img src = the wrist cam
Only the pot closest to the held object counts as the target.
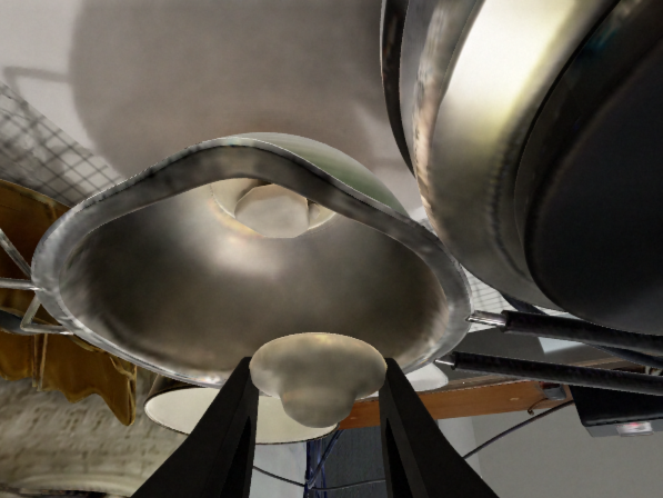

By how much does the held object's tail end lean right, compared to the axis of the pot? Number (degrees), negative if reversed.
1
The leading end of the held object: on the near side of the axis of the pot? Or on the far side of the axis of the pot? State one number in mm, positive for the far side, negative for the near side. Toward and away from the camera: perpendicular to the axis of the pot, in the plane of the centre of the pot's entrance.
-13.4
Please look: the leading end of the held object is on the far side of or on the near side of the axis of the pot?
Near side
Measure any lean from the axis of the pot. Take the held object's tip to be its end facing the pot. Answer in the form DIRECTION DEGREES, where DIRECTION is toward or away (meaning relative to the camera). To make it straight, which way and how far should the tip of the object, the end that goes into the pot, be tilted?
toward 2
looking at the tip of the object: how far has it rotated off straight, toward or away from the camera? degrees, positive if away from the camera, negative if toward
+2°
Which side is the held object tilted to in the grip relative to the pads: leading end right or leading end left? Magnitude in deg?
0 deg
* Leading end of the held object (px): (317, 359)
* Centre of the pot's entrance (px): (261, 325)
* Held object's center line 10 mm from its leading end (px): (317, 396)
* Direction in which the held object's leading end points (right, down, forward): [0.02, -0.80, 0.59]
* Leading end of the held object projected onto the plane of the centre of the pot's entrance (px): (319, 308)
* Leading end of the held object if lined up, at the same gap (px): (255, 373)
